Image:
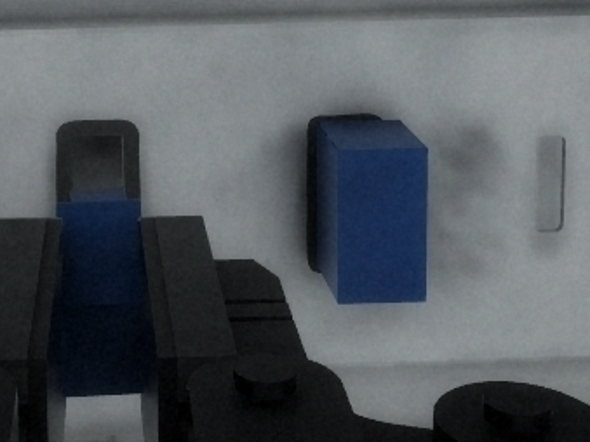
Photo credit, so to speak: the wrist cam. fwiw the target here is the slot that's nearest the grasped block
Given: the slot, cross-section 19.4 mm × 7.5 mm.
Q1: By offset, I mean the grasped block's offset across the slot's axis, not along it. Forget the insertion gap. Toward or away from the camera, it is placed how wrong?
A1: Too much toward the camera
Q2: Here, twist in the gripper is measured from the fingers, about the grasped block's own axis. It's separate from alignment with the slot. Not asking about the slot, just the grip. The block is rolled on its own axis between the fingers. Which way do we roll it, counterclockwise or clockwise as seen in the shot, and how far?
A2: Clockwise, 2.0°
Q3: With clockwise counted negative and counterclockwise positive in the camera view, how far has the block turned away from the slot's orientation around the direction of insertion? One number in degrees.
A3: +1.6°
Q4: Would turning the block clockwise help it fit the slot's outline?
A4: Yes.
